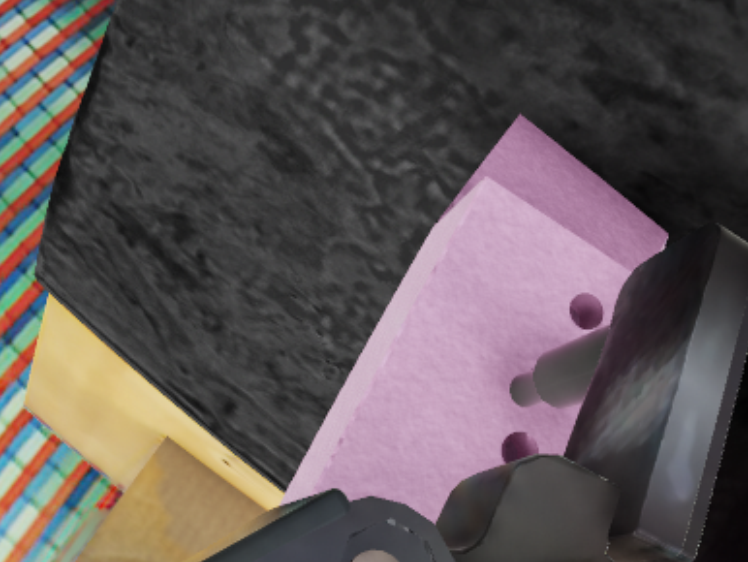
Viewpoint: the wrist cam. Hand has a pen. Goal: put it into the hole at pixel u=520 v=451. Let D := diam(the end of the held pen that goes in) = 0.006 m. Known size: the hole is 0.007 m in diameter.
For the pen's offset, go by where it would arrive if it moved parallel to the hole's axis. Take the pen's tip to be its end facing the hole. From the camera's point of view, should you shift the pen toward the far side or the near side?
The near side
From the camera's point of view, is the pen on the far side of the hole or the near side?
The far side
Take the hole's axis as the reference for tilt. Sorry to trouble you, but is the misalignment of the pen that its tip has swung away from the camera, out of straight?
No
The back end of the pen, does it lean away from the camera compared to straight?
Yes
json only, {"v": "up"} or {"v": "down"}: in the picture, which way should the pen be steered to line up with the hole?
{"v": "down"}
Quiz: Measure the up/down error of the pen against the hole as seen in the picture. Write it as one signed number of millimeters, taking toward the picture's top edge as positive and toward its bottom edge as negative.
+10.0 mm
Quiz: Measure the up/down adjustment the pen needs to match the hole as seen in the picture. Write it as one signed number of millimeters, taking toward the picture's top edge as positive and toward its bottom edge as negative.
-10.0 mm
